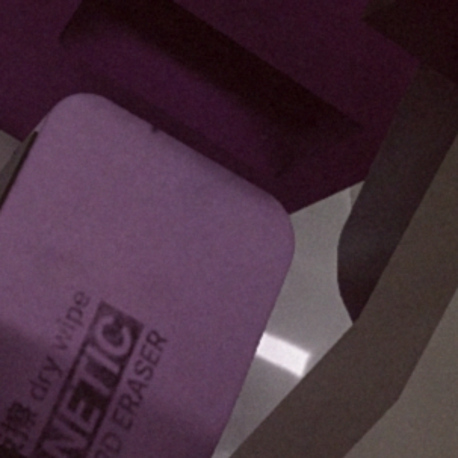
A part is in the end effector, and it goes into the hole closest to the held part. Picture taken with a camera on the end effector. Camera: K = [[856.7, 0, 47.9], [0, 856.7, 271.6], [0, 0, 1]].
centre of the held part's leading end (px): (163, 162)
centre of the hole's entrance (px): (201, 82)
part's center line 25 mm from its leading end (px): (109, 281)
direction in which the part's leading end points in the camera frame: [0.42, -0.88, 0.25]
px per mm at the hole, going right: 5.7
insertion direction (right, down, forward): [0.42, -0.85, 0.32]
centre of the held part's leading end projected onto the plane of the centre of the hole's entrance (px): (186, 111)
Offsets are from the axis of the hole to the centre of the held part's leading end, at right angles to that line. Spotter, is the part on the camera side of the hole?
No
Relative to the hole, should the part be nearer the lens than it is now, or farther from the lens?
Nearer
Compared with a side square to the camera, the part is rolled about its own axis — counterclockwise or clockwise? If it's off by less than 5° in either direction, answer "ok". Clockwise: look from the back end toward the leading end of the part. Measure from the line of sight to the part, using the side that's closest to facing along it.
clockwise
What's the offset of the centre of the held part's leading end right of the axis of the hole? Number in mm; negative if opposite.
0
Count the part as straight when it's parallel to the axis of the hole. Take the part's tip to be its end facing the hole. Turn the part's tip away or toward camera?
away
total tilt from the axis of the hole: 5°
